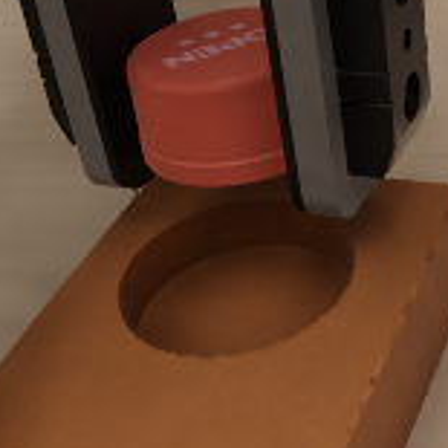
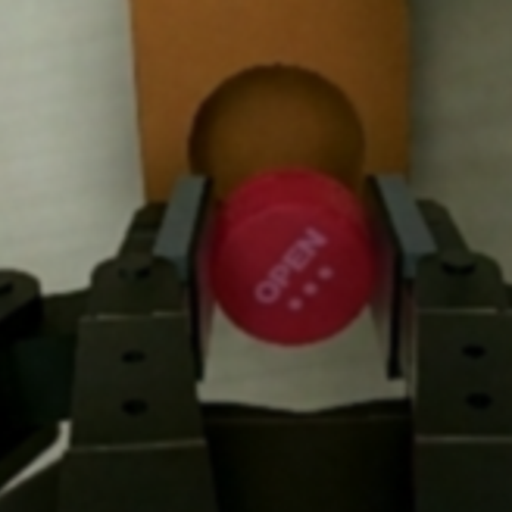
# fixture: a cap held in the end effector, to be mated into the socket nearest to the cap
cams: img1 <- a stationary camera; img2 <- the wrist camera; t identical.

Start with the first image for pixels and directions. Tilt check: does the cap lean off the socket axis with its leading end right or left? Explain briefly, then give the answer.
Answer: Leading end at (241, 135)
10 mm back along its center line: (229, 72)
If it were straight, that would be at (227, 74)
The difference has a component of 3.1 px right
At about 7.14 px/mm, that's 3.1 / 7.14 = 0.4 mm
Its rear end leans asin(0.4 / 10) = 2° that way, so its leading end points left
Answer: Left
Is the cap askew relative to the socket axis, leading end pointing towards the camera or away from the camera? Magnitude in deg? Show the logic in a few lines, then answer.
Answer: If it were straight, the cap would be seen about 60° from end-on
It's seen about 63° from end-on
Its rear end leans 63 - 60 = 3° away from the camera, so its leading end points towards the camera
Answer: 3 degrees towards
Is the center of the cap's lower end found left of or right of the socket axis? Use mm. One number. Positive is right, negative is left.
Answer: 5.8
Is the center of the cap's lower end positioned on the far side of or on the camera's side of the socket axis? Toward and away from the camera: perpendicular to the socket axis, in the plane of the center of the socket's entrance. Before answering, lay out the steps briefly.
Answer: The first image: leading end at (241, 135), socket at (234, 271)
The second image: leading end at (290, 241), socket at (276, 151)
Let g be the gap along the axis, d the offset away from the first image's camera, and s the offset to the right in the first image
s ≈ 5.8 mm
In the first image it looks 18.8 mm out along the axis: 0.8 g + 0.61 d - 0.02 s = 18.8
In the second image it looks 16.6 mm out along the axis: 0.26 g + 0.8 d + 0.54 s = 16.6
Solving: g = 14.4 mm, d = 12.2 mm
Answer: Far side
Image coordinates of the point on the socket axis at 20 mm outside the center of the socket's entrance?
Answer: (202, 154)
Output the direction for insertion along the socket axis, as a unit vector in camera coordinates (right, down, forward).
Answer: [0.14, 0.77, 0.62]
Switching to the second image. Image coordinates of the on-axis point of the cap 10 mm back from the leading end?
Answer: (292, 266)
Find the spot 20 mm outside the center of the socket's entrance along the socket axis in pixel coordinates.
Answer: (277, 182)
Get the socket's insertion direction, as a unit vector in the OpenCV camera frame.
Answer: [-0.02, -0.17, 0.99]
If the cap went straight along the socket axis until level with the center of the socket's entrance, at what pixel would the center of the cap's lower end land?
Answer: (288, 215)
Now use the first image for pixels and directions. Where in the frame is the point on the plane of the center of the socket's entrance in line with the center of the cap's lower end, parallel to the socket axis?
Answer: (260, 214)
